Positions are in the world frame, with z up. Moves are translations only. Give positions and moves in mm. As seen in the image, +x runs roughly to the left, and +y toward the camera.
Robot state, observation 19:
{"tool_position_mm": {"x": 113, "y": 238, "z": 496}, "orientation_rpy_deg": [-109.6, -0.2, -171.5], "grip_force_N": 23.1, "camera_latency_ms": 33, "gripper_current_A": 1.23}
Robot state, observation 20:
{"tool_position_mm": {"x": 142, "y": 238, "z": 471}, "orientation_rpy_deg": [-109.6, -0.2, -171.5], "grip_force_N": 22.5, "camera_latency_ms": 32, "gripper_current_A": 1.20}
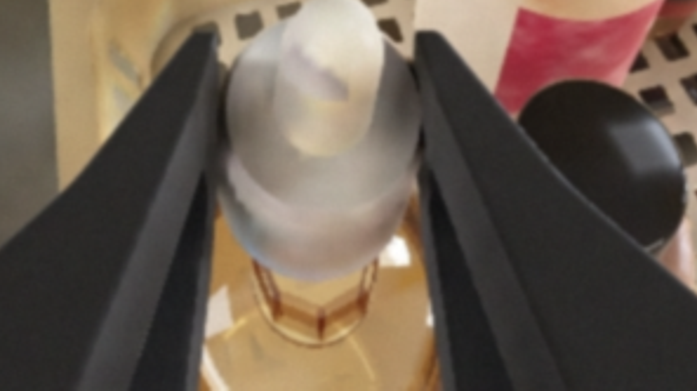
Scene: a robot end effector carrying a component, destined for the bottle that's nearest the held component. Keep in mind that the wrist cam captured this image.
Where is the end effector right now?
{"x": 142, "y": 238, "z": 471}
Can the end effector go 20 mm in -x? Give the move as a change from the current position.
{"x": -20, "y": 0, "z": 0}
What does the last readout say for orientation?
[-109.6, -0.2, -171.5]
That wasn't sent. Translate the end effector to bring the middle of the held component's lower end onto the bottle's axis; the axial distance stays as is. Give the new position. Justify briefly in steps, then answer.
Now at {"x": 142, "y": 238, "z": 471}
Move by {"x": 0, "y": -2, "z": 0}
x: 142 + 0 = 142
y: 238 - 2 = 236
z: 471 + 0 = 471
So: {"x": 142, "y": 236, "z": 471}
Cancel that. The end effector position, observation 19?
{"x": 113, "y": 238, "z": 496}
